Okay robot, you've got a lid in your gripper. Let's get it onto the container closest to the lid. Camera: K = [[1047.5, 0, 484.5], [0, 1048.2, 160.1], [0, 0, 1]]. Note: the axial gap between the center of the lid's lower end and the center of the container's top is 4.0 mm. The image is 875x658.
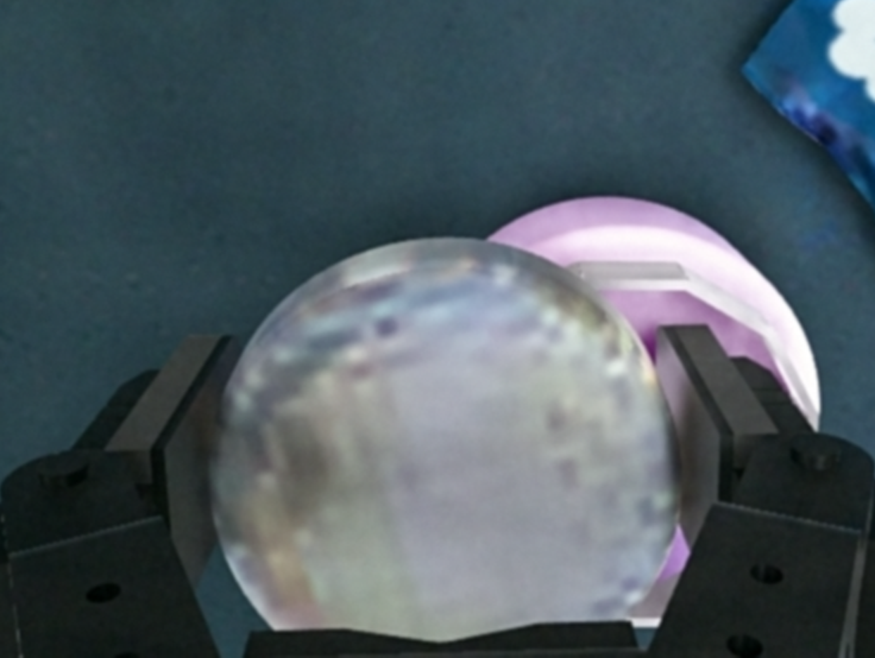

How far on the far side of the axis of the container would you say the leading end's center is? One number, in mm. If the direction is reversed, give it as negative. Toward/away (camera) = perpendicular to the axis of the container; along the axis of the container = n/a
-8
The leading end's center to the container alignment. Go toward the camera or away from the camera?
Away
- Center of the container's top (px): (626,461)
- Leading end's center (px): (447,452)
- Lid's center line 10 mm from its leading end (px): (446,492)
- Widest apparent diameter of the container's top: 386 px
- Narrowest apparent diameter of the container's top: 347 px
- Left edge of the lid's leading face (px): (223,488)
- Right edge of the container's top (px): (819,430)
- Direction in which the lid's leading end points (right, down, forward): [-0.03, -0.23, 0.97]
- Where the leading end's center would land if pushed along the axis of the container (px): (447,438)
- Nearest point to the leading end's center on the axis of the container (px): (631,476)
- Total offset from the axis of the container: 25 mm
